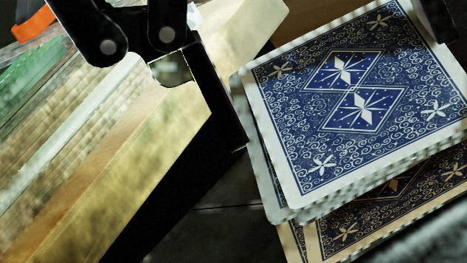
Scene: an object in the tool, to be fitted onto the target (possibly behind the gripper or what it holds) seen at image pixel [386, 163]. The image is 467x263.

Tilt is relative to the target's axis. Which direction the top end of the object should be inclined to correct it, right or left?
It should be inclined to the left.
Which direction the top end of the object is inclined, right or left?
It is inclined to the right.
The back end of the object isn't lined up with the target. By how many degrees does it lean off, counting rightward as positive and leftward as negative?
+5°
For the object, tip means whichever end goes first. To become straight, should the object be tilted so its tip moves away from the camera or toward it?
It should be tilted so its tip moves toward the camera.
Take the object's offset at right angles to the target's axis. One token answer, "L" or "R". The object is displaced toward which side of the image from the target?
L
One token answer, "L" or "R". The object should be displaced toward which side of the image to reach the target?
R
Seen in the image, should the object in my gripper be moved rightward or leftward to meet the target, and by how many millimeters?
Rightward, 1.5 mm
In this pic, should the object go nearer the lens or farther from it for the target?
Nearer
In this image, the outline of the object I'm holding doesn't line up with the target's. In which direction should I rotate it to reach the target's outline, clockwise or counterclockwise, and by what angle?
Clockwise, 5°.
